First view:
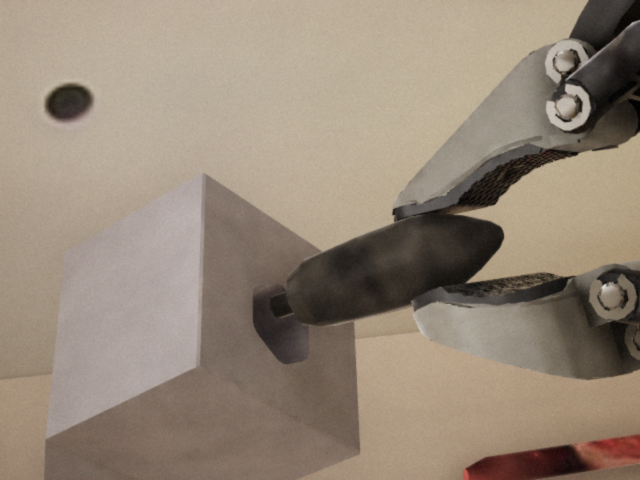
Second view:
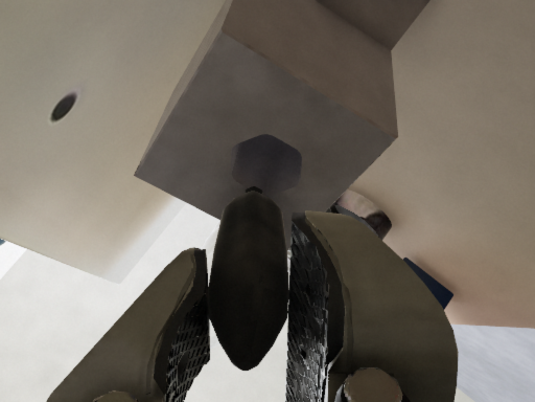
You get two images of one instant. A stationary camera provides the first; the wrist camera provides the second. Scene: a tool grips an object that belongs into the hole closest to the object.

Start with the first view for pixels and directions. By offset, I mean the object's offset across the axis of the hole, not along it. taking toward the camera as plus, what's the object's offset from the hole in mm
+5.9 mm
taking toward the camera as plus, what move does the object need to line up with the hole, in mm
-5.9 mm
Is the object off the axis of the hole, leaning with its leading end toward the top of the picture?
yes
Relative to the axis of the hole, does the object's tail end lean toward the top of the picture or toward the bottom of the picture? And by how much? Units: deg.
down, 7 degrees
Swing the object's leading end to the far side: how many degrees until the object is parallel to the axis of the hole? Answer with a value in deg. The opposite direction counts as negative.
3
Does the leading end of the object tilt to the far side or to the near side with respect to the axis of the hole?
near side
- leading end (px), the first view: [276, 307]
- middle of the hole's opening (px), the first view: [281, 323]
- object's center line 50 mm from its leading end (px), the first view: [471, 242]
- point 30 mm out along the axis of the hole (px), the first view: [383, 274]
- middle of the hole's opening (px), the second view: [265, 166]
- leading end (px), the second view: [253, 194]
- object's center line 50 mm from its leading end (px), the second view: [246, 338]
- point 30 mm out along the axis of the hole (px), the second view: [250, 243]
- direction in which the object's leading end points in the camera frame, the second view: [0.01, -0.61, 0.79]
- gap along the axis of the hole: 4.8 mm
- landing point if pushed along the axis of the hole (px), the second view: [256, 183]
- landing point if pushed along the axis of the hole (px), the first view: [261, 314]
